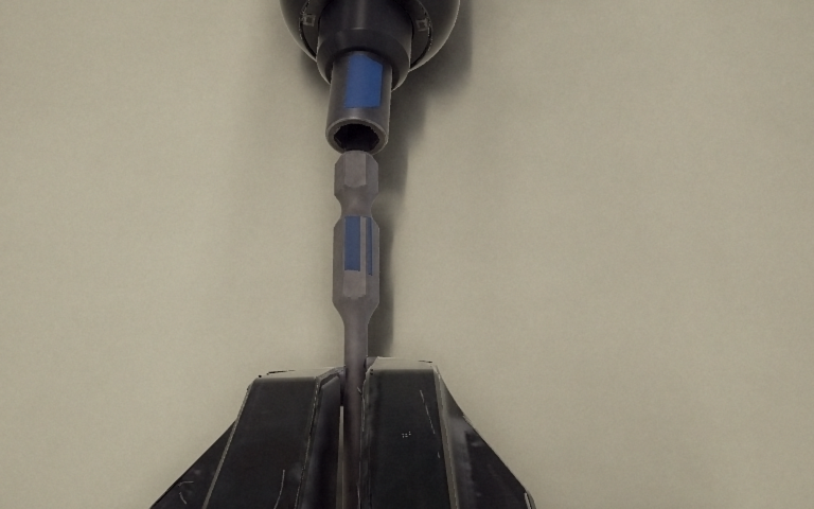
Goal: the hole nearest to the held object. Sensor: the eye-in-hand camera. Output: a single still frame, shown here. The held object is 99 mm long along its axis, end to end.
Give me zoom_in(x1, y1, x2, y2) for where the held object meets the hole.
zoom_in(260, 70, 570, 380)
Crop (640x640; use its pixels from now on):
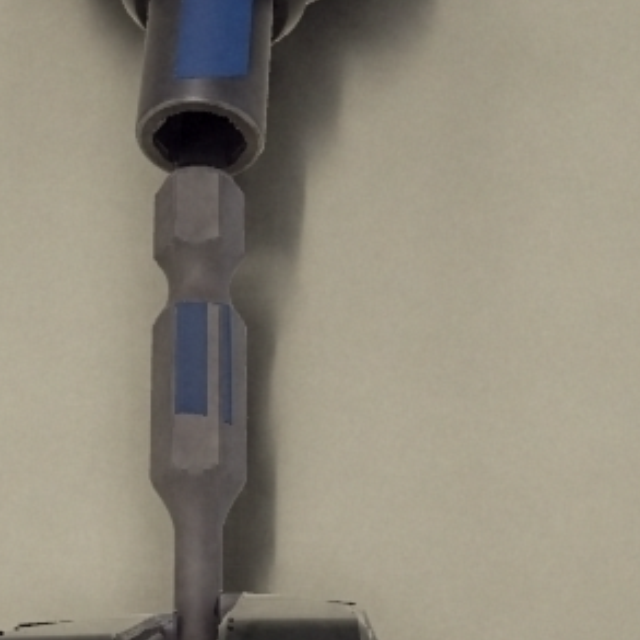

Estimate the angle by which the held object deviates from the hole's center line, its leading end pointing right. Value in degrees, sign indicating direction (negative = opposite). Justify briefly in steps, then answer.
Leading end at x=199, y=183
30 mm back along its center line: x=198, y=542
If it were straight, that would be at x=169, y=525
The difference has a component of 30.4 px right
At about 14.17 px/mm, that's 30.4 / 14.17 = 2.1 mm
Its rear end leans asin(2.1 / 30) = 4° that way, so its leading end points left
So: -4

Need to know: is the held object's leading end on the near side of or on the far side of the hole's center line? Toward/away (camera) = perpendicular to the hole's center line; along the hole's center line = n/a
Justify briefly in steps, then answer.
Leading end at x=199, y=183, hole at x=200, y=141
Gap along the axis ≈ 2.7 mm
Pushed straight in, it lands at x=201, y=156
Its miss has a component of 14.3 px to the far side
Scale that way ≈ 7.93 px/mm
Offset = 14.3 / 7.93 = 1.8 mm
So: Far side

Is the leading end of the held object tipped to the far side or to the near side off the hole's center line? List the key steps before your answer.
If it were straight, the held object would be seen about 52° from end-on
It's seen about 58° from end-on
Its rear end leans 58 - 52 = 6° to the far side, so its leading end points to the near side
So: Near side
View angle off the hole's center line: 51°
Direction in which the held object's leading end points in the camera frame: [-0.03, -0.91, 0.42]
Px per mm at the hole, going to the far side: 8.0
